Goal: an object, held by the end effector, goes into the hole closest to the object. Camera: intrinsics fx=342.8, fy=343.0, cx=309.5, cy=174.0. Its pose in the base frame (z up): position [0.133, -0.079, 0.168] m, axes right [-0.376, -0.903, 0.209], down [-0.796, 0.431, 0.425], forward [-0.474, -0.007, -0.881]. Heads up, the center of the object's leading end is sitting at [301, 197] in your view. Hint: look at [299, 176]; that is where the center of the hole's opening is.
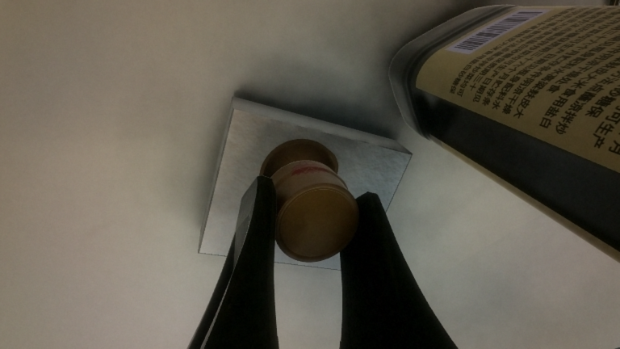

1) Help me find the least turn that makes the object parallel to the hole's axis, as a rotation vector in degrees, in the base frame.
[-6, -1, 0]
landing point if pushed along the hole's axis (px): [291, 170]

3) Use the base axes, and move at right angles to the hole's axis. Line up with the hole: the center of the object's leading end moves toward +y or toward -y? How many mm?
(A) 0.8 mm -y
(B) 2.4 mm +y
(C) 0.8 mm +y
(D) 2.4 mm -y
D

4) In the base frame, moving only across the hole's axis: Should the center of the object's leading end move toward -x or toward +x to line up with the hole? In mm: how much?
-x, 4.8 mm
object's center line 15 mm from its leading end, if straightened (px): [309, 217]
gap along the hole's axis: 26.7 mm
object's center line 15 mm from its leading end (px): [312, 215]

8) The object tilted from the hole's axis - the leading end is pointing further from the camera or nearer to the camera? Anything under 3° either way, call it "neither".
neither
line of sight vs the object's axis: 30°
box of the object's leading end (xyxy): [260, 159, 339, 233]

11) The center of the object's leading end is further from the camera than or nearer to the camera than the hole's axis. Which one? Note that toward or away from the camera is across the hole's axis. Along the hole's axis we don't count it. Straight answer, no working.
nearer

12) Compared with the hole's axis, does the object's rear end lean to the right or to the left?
right

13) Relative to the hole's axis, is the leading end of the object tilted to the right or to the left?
left

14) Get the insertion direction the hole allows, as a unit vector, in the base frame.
[0.00, 0.00, -1.00]
